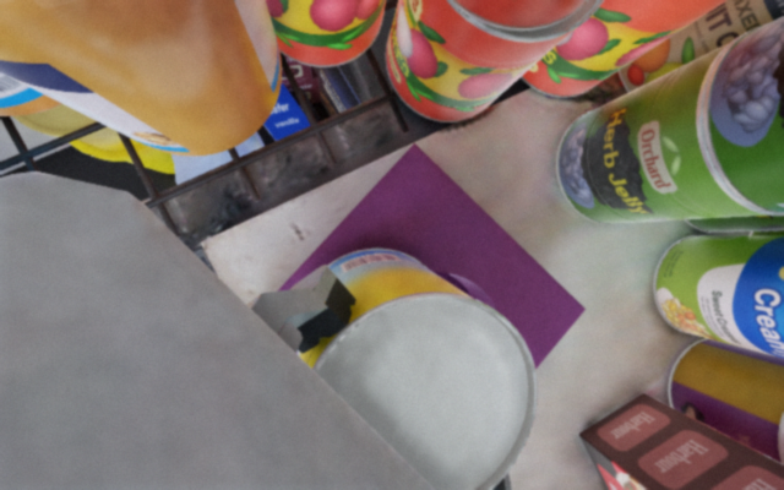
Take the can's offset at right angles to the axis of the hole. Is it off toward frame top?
Yes
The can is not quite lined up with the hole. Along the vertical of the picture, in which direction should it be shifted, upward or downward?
Downward
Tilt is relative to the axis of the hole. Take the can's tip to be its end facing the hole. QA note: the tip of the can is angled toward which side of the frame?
Left
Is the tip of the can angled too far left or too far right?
Too far left
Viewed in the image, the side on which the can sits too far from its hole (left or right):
Left
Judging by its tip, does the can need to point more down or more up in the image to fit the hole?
down
